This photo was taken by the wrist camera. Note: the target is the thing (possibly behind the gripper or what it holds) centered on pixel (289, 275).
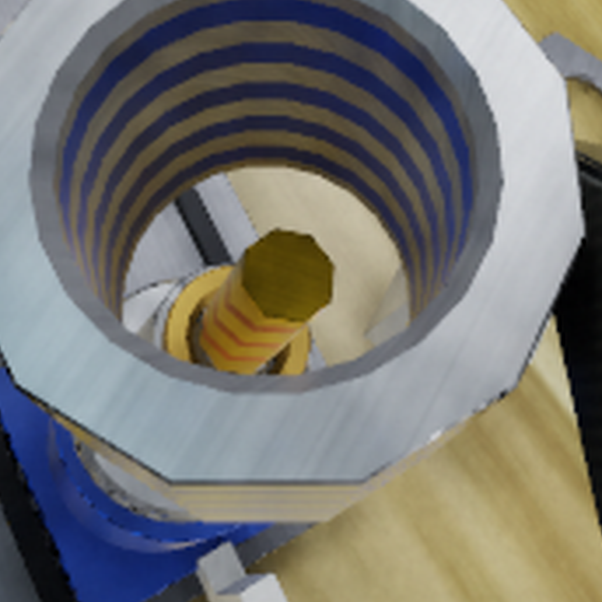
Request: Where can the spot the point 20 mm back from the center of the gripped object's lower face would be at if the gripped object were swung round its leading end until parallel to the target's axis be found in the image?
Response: (311, 248)
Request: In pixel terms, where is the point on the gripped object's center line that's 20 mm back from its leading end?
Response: (266, 249)
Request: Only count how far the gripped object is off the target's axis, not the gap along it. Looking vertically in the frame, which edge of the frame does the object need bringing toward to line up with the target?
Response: The top edge
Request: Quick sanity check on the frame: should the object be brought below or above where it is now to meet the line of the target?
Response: Above
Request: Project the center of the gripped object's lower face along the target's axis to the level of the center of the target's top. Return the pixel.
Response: (253, 316)
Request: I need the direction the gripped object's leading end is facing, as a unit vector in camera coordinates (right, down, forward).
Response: [-0.01, 0.42, 0.91]
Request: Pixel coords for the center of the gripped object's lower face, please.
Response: (266, 302)
